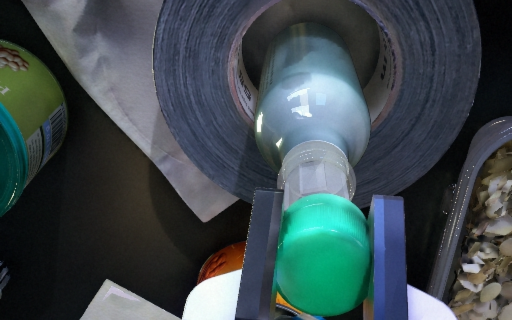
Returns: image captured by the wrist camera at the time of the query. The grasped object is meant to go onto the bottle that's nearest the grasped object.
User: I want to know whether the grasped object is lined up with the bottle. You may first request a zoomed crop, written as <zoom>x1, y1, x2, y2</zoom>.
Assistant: <zoom>190, 120, 390, 320</zoom>
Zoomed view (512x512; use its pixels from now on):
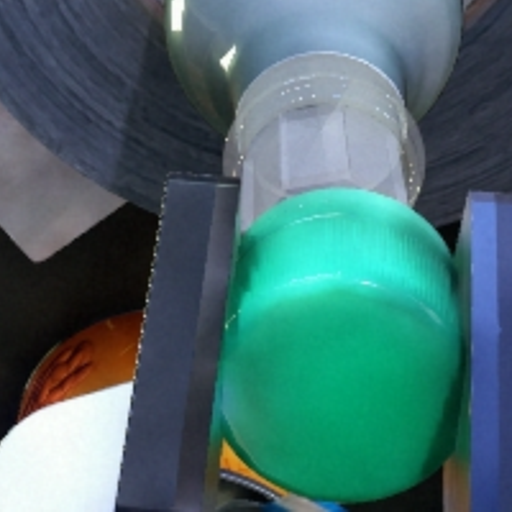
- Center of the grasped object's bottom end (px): [341, 294]
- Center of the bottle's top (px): [330, 245]
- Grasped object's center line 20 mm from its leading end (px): [339, 393]
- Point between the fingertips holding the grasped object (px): [347, 234]
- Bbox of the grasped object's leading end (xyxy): [224, 186, 460, 395]
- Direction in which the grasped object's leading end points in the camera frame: [0.12, -0.35, 0.93]
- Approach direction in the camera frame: [0.06, -0.44, 0.90]
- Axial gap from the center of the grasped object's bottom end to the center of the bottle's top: 13.3 mm
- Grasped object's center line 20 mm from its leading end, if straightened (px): [351, 411]
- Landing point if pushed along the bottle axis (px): [335, 230]

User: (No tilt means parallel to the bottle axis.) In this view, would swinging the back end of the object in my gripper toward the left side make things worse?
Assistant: Yes

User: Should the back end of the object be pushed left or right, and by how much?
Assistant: Right, 3°

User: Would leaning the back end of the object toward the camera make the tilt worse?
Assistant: Yes

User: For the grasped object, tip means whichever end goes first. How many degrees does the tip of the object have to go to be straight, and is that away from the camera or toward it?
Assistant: 6°, toward the camera

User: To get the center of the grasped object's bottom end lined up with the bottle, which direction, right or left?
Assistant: Left

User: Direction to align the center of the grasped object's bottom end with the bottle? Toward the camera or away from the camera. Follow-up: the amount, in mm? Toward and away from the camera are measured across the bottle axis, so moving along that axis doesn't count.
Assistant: Away, 2.1 mm

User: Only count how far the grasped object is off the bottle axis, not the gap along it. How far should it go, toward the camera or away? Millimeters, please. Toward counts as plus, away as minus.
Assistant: -2.1 mm
